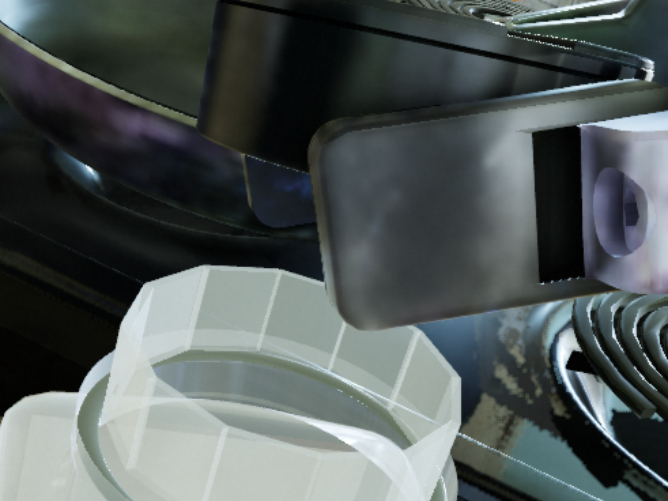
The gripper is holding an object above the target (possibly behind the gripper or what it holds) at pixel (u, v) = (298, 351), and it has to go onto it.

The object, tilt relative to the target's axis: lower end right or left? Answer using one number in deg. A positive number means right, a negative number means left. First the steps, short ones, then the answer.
Lower end at (406, 169)
10 mm back along its center line: (422, 92)
If it were straight, that would be at (430, 97)
The difference has a component of 8.3 px left
At about 7.88 px/mm, that's 8.3 / 7.88 = 1.1 mm
Its back end leans asin(1.1 / 10) = 6° that way, so its lower end points right
Answer: 6
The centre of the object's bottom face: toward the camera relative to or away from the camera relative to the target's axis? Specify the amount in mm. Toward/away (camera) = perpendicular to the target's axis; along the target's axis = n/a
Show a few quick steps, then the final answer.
Lower end at (406, 169), target at (298, 351)
Gap along the axis ≈ 28.7 mm
Pushed straight on, it lands at (345, 353)
Its miss has a component of 12.6 px away from the camera
Scale that way ≈ 3.46 px/mm
Offset = 12.6 / 3.46 = 3.6 mm
Answer: away, 3.6 mm
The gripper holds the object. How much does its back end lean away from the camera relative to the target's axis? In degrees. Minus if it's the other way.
13
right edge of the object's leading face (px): (614, 213)
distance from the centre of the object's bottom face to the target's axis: 7.4 mm
